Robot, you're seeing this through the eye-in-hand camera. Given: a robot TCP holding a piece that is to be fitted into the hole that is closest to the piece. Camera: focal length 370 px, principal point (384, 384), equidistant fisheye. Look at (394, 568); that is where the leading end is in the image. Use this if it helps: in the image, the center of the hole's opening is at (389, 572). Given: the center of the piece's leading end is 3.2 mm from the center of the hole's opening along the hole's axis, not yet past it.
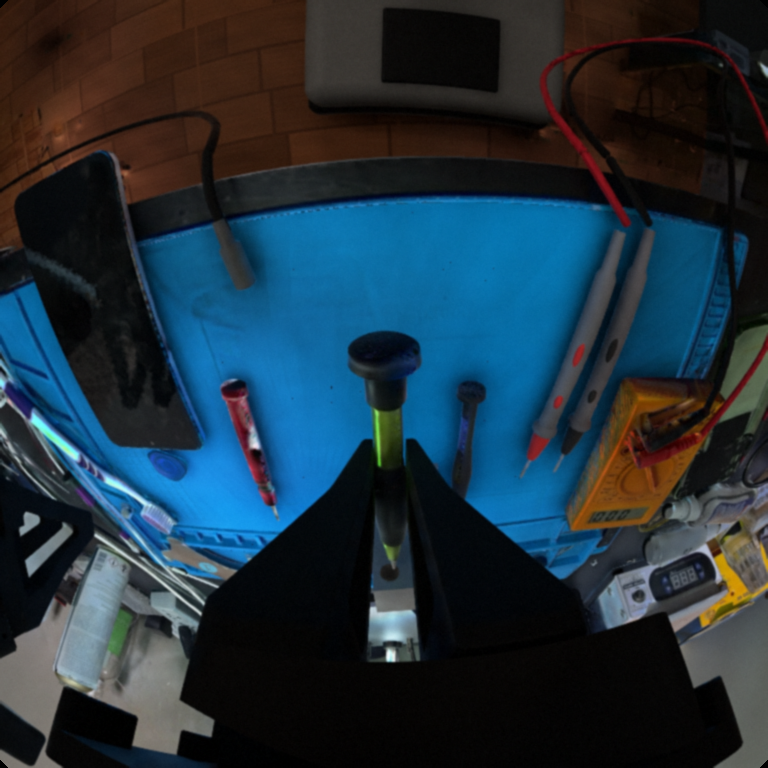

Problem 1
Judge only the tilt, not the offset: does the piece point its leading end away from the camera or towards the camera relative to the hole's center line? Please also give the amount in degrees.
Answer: 1 deg towards

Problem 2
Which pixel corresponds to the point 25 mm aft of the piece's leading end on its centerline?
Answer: (392, 540)

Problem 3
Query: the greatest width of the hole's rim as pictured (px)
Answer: 20

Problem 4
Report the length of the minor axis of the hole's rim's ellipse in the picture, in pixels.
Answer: 17

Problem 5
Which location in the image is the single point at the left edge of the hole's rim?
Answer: (379, 573)

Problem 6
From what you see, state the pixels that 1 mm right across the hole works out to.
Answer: 2.2

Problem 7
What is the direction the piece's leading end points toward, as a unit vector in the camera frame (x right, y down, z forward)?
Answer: [0.04, 0.82, 0.57]

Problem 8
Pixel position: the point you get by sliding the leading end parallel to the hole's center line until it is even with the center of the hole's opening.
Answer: (394, 571)
